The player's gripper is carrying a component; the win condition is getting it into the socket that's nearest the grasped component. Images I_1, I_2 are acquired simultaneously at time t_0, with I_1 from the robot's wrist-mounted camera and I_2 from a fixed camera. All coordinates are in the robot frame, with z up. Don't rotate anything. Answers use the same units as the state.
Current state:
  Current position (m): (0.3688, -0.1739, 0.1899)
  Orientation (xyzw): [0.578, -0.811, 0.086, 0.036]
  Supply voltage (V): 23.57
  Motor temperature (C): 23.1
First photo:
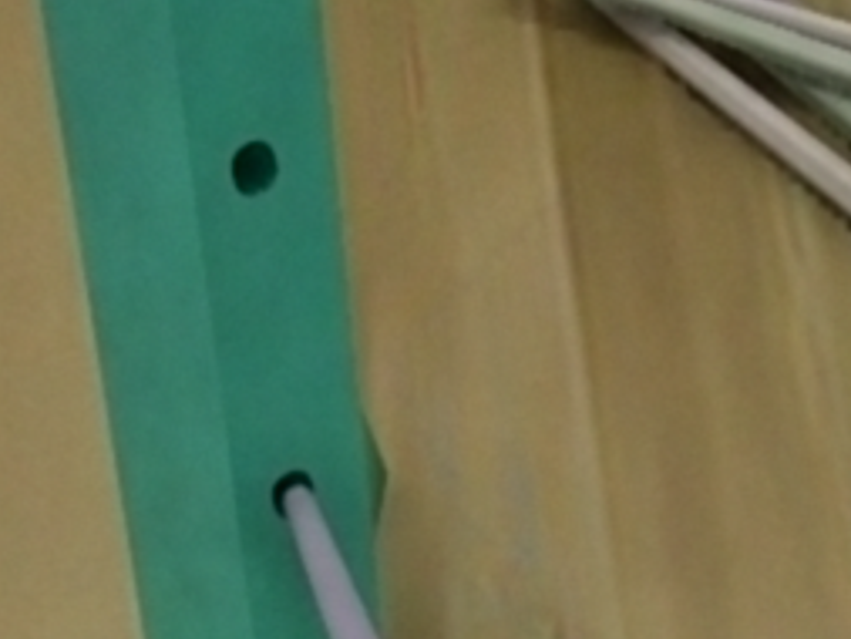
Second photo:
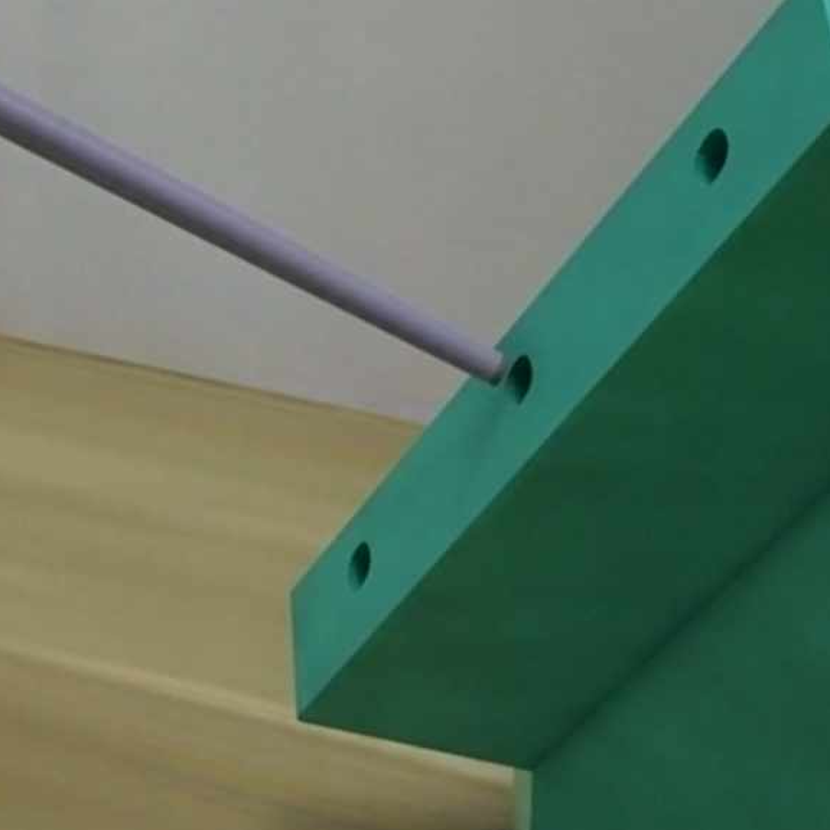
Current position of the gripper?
(0.3688, -0.1739, 0.1899)

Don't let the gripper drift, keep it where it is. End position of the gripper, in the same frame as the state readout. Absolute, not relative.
(0.3688, -0.1739, 0.1899)
